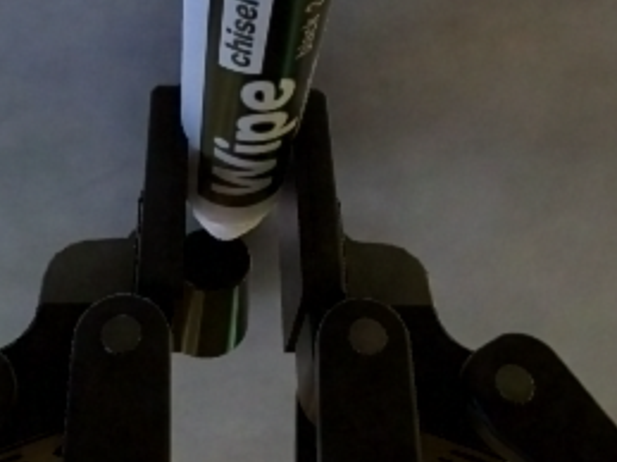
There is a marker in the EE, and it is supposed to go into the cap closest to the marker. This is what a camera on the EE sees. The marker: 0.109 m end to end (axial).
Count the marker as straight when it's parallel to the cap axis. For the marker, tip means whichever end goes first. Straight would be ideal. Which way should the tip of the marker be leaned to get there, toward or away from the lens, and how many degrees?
Toward the lens, 17°
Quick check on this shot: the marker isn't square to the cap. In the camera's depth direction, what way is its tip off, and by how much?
Away from the camera, 17°
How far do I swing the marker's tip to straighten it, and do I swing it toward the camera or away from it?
17°, toward the camera
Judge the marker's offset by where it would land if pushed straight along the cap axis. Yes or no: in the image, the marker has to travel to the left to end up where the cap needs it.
Yes
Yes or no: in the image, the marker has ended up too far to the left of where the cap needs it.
No
